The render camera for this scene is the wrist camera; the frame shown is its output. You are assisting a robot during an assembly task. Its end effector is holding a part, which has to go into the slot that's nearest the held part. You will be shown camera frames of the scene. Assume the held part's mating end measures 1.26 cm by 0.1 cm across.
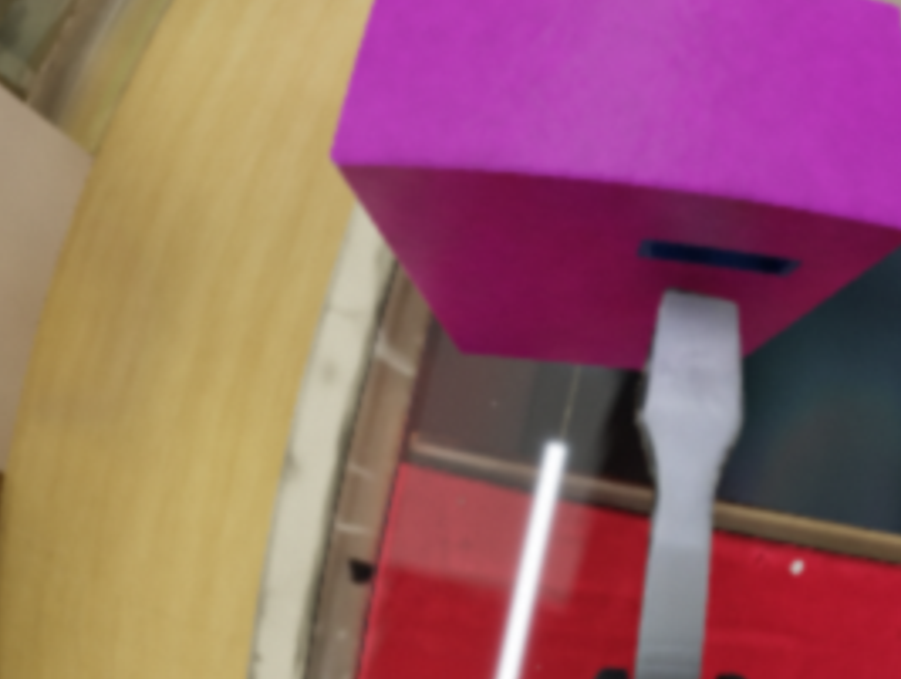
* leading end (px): [700, 290]
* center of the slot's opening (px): [719, 258]
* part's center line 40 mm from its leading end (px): [676, 597]
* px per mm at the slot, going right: 8.0
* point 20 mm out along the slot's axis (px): [709, 417]
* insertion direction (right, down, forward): [0.09, -0.99, 0.10]
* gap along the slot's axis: 2 mm
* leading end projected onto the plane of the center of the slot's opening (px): [701, 273]
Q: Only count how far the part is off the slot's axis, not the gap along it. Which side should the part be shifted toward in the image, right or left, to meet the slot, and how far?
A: Right, 2 mm
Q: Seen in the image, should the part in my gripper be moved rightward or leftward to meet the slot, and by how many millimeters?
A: Rightward, 2 mm
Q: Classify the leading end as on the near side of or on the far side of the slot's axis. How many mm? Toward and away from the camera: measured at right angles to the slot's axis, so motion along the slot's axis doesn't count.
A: far side, 6 mm
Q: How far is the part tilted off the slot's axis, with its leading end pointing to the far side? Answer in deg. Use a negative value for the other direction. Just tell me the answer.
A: 1
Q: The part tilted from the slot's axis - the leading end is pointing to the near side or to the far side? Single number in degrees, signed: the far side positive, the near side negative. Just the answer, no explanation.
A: 1
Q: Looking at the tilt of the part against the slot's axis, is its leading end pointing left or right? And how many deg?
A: 0 degrees
